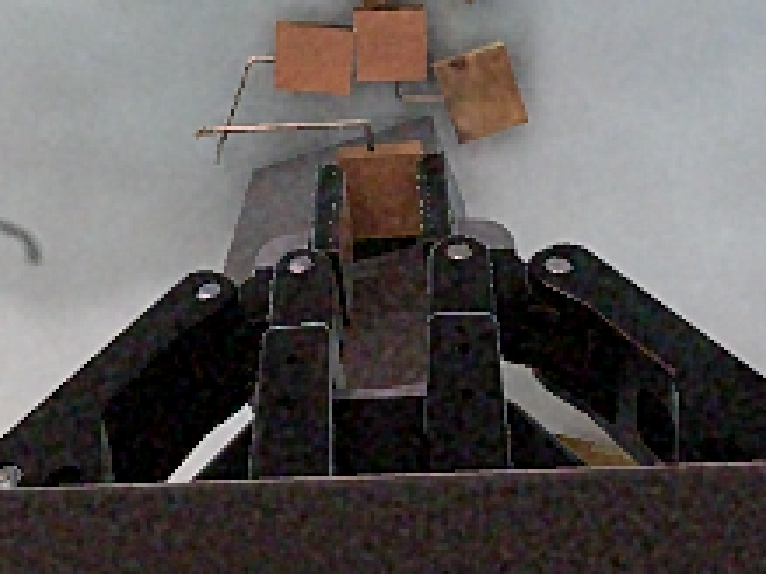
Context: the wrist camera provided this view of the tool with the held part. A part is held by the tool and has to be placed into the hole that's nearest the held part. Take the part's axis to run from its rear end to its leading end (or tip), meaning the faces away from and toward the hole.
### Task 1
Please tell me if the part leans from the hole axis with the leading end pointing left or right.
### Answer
left

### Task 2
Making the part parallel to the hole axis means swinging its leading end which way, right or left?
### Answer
right

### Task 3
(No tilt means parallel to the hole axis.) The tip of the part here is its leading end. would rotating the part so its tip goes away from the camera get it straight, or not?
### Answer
no

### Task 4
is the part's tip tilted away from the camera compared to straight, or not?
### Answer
yes

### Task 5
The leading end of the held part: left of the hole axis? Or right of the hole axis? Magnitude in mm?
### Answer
5.3 mm right

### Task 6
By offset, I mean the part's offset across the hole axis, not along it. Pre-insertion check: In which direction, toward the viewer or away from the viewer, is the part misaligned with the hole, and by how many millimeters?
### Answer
Toward the viewer, 3.2 mm

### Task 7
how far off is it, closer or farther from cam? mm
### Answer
closer, 3.2 mm

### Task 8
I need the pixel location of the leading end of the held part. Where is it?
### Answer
(388, 230)

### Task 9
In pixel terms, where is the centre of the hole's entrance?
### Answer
(373, 246)

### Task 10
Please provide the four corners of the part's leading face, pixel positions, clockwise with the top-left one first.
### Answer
(349, 226), (428, 220), (429, 234), (348, 239)

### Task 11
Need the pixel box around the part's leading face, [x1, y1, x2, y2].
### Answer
[348, 220, 429, 239]

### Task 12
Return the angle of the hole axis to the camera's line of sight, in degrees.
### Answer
57

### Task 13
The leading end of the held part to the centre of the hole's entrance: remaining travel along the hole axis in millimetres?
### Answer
4.8 mm

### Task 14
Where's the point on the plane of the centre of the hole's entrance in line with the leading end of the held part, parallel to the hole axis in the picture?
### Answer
(394, 244)

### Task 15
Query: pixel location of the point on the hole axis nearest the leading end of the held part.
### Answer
(367, 232)
